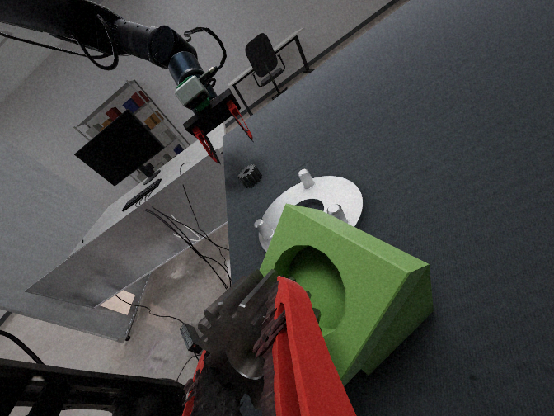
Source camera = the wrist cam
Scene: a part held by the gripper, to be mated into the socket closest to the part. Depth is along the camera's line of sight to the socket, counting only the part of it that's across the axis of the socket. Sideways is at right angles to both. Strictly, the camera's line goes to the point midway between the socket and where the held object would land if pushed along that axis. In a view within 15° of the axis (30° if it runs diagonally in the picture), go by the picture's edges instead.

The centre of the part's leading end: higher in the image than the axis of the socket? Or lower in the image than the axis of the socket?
Lower

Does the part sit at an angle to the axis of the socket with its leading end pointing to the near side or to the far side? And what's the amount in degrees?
Far side, 11°

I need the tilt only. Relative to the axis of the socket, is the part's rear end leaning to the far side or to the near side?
Near side

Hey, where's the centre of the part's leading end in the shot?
(274, 312)

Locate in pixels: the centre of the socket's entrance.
(303, 289)

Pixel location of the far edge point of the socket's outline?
(273, 298)

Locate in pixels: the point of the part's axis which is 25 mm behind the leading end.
(245, 357)

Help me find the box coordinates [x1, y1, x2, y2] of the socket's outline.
[271, 245, 345, 337]

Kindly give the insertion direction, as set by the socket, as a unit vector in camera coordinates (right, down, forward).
[0.72, 0.07, 0.69]

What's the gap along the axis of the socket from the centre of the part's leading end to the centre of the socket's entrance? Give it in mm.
24 mm

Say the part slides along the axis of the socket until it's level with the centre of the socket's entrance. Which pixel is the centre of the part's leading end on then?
(305, 301)
